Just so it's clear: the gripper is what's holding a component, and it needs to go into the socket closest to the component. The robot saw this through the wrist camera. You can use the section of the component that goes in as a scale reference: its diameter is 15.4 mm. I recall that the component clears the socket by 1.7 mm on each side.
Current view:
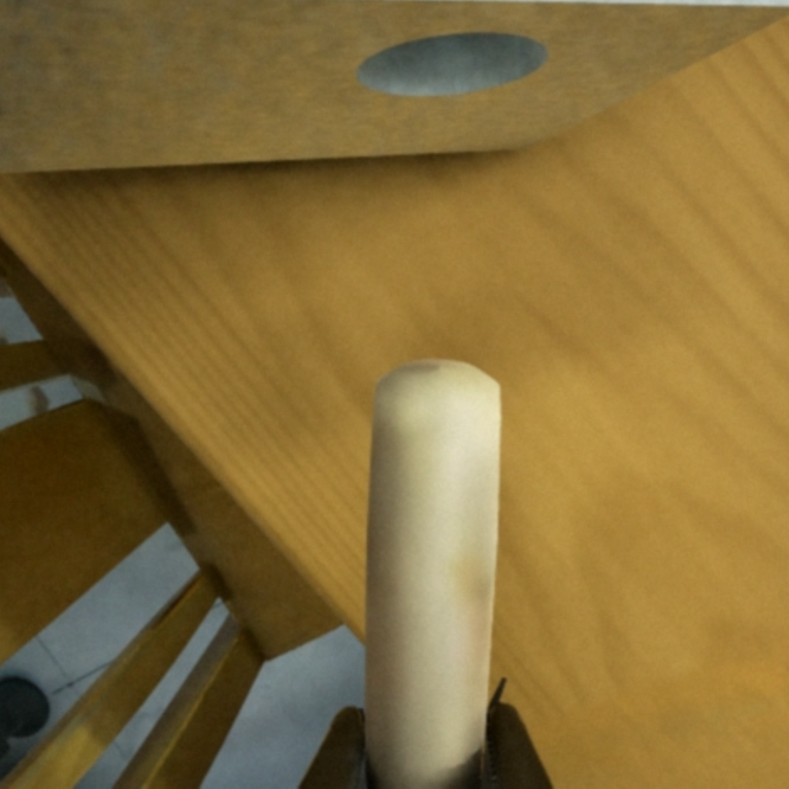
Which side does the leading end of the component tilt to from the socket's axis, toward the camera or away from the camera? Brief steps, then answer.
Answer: Leading end at (438, 368)
50 mm back along its center line: (425, 724)
If it were straight, that would be at (477, 773)
The difference has a component of 45.7 px away from the camera
At about 5.87 px/mm, that's 45.7 / 5.87 = 7.8 mm
Its back end leans asin(7.8 / 50) = 9° that way, so its leading end points toward the camera
=> Toward

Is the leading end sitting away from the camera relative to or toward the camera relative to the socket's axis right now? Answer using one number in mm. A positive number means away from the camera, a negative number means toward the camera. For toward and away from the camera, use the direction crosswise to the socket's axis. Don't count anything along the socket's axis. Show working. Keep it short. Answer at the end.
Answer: Leading end at (438, 368), socket at (451, 68)
Gap along the axis ≈ 29.6 mm
Pushed straight in, it lands at (409, 73)
Its miss has a component of 0.0 px away from the camera
Scale that way ≈ 3.13 px/mm
Offset = 0.0 / 3.13 = 0.0 mm
=> 0.0

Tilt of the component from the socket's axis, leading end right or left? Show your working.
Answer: Leading end at (438, 368)
50 mm back along its center line: (425, 724)
If it were straight, that would be at (477, 773)
The difference has a component of 51.9 px left
At about 7.83 px/mm, that's 51.9 / 7.83 = 6.6 mm
Its back end leans asin(6.6 / 50) = 8° that way, so its leading end points right
=> Right

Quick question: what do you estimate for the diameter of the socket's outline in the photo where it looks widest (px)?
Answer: 193 px

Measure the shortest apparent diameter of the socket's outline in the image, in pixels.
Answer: 60 px

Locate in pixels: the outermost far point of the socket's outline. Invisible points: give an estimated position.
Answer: (451, 94)

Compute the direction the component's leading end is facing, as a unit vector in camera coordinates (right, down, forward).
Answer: [0.04, -0.94, -0.33]

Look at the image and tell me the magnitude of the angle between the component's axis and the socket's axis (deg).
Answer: 12°
